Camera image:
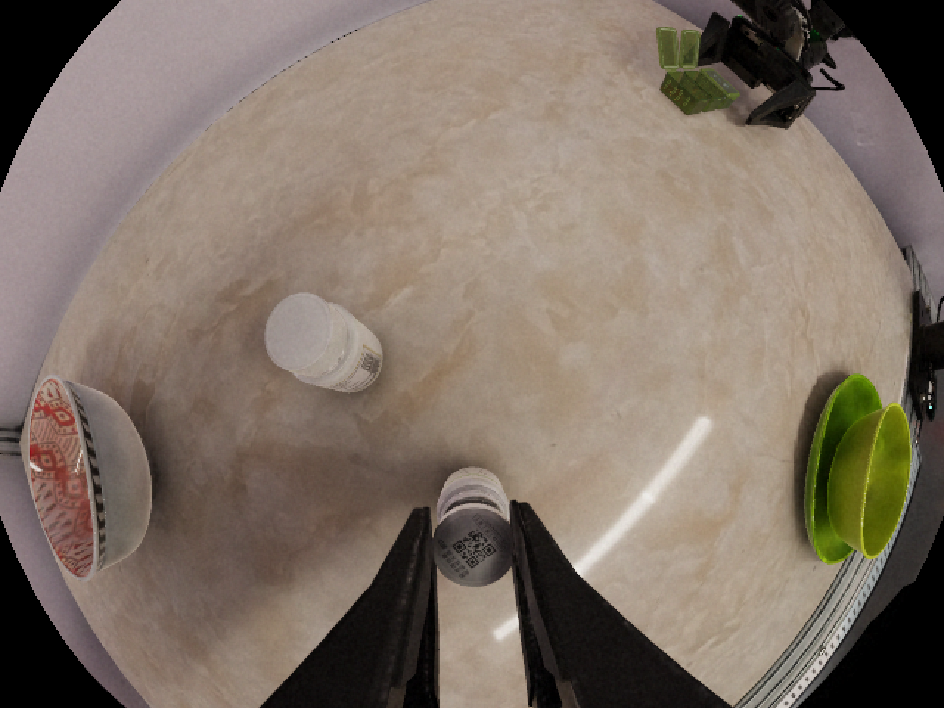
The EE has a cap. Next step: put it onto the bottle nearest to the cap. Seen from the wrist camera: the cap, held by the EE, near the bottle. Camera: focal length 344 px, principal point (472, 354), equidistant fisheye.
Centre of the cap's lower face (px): (474, 541)
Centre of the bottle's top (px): (473, 526)
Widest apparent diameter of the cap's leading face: 81 px
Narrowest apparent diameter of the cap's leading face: 75 px
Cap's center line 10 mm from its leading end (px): (474, 547)
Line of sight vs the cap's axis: 10 degrees
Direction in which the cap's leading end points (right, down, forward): [0.00, 0.36, 0.93]
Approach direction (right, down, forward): [0.00, 0.18, 0.98]
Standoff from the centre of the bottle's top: 7.5 mm
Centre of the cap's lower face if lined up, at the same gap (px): (473, 533)
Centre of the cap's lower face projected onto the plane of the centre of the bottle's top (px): (474, 534)

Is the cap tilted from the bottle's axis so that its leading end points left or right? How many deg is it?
0 degrees

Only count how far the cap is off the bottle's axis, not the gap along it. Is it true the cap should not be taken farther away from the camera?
Yes

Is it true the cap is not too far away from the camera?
No

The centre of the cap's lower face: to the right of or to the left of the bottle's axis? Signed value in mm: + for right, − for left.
0.0

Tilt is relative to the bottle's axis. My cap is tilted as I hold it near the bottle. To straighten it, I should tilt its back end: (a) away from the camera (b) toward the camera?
a

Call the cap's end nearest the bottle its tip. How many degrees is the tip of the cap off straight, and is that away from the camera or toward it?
10°, away from the camera
